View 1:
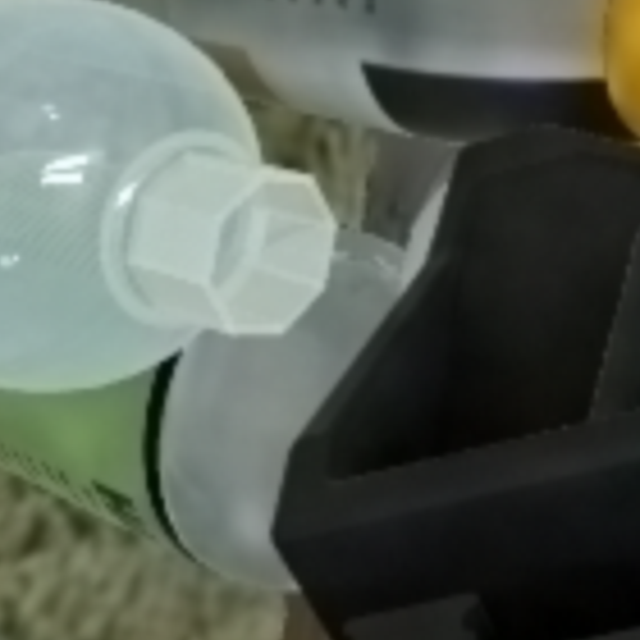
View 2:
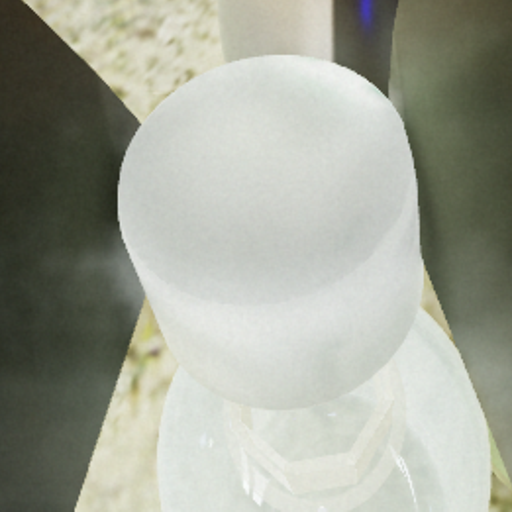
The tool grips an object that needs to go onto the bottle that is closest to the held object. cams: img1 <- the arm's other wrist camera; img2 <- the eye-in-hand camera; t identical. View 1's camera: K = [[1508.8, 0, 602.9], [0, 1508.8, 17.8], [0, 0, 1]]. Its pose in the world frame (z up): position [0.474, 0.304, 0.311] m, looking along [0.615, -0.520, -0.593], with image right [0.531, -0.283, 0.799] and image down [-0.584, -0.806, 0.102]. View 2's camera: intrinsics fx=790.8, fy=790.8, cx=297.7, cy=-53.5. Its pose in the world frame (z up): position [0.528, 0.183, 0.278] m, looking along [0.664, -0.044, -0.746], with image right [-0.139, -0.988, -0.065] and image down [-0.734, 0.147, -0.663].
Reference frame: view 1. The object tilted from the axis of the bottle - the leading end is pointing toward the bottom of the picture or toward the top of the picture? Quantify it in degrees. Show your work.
Leading end at (469, 291)
10 mm back along its center line: (539, 295)
If it were straight, that would be at (532, 308)
The difference has a component of 14.3 px toward the top of the picture
At about 8.59 px/mm, that's 14.3 / 8.59 = 1.7 mm
Its back end leans asin(1.7 / 10) = 10° that way, so its leading end points toward the bottom of the picture
Answer: down, 10 deg
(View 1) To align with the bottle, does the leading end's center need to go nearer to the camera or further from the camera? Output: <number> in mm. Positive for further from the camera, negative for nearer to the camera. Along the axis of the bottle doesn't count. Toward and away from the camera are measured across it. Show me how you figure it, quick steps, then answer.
View 1: leading end at (469, 291), bottle at (272, 253)
View 2: leading end at (288, 267), bottle at (307, 375)
Let g be the gap along the axis, d the offset away from view 1's camera, and s the offset downward in view 1
s ≈ -2.2 mm
In view 1 it looks 24.0 mm out along the axis: 0.69 g + 0.73 d + 0.01 s = 24.0
In view 2 it looks 0.5 mm across the axis (right is positive): 0.86 d + 0.5 s = 0.5
Solving: g = 32.8 mm, d = 1.9 mm
Answer: -1.9
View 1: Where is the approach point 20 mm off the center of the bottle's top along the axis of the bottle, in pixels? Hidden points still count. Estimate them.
(378, 284)
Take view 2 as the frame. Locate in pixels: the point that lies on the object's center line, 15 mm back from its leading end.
(268, 183)
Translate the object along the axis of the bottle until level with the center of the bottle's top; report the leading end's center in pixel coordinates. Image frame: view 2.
(306, 352)
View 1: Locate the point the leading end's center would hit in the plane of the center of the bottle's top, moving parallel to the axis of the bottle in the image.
(287, 240)
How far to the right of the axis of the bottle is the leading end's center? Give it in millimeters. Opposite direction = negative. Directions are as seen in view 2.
-0.2
